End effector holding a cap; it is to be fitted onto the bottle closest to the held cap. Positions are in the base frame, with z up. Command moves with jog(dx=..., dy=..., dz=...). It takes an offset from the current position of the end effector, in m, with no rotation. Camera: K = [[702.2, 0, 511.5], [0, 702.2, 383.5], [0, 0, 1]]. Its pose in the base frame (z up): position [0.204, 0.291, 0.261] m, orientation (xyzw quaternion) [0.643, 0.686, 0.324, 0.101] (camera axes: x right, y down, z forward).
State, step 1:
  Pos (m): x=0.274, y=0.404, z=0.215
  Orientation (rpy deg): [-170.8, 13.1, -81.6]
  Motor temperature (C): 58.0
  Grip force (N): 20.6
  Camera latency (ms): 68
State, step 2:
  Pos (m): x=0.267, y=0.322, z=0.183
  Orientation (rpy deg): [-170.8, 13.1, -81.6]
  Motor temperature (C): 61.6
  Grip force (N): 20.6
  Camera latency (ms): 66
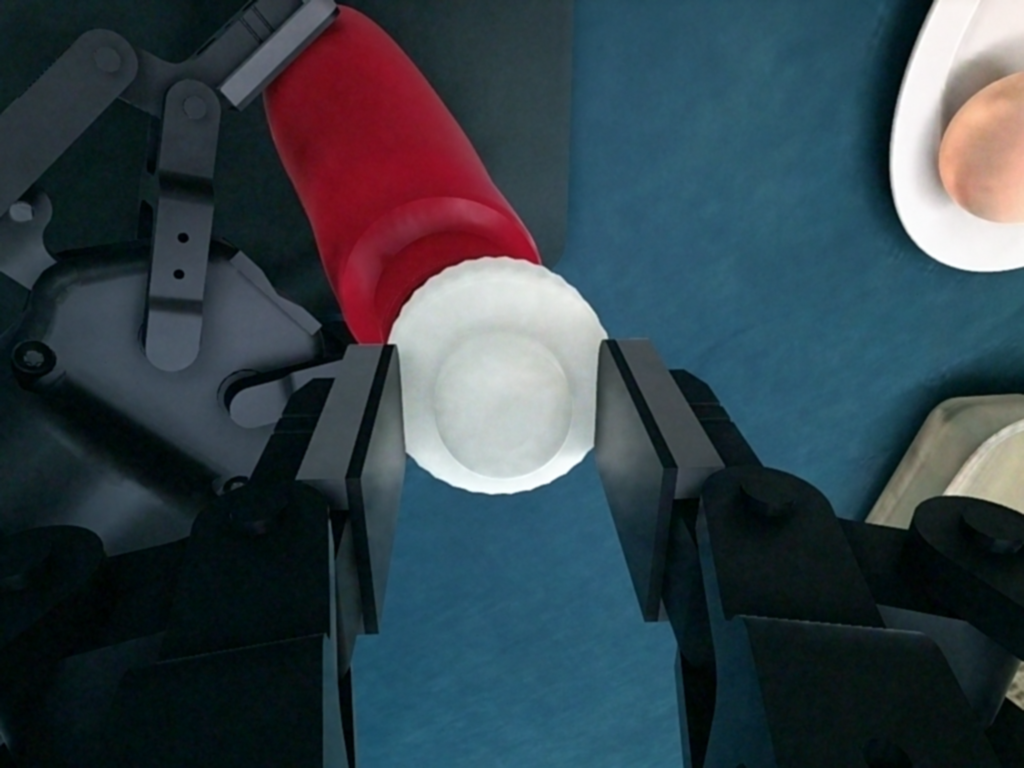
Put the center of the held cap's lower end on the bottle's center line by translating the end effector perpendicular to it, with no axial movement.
jog(dx=0.000, dy=-0.003, dz=0.000)

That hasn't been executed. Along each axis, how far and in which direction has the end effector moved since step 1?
x=-0.007, y=-0.082, z=-0.032

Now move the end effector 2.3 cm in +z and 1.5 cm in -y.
jog(dx=0.000, dy=-0.015, dz=0.023)
